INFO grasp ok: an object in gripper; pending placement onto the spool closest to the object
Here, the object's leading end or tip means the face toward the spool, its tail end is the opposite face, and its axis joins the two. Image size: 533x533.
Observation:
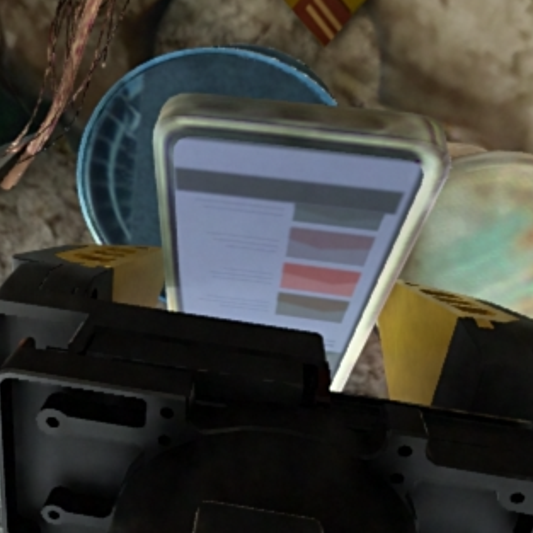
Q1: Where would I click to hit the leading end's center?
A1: (271, 275)

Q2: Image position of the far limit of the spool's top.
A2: (195, 306)

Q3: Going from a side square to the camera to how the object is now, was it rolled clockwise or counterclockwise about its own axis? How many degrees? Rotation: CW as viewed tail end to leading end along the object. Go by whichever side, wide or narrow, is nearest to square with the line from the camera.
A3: 2° clockwise

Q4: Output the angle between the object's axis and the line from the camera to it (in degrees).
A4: 58

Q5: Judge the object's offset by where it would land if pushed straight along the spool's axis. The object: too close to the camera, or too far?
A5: Too far

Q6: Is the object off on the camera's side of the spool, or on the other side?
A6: the other side

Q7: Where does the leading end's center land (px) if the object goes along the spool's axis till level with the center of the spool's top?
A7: (274, 229)

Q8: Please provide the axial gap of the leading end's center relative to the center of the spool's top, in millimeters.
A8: 40.4

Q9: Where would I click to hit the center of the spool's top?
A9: (217, 192)

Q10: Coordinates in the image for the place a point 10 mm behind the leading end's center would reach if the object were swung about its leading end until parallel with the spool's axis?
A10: (269, 289)

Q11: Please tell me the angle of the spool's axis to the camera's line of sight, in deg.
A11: 23

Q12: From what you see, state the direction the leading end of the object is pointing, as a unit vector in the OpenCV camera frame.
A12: [0.14, -0.72, 0.68]

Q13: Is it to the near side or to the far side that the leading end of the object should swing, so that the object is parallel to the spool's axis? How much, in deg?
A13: 26° to the far side

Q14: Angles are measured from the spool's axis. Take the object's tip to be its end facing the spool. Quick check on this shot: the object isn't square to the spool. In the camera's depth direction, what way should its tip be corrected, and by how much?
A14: Away from the camera, 26°

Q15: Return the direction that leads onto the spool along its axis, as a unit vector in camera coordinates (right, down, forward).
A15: [0.11, -0.35, 0.93]
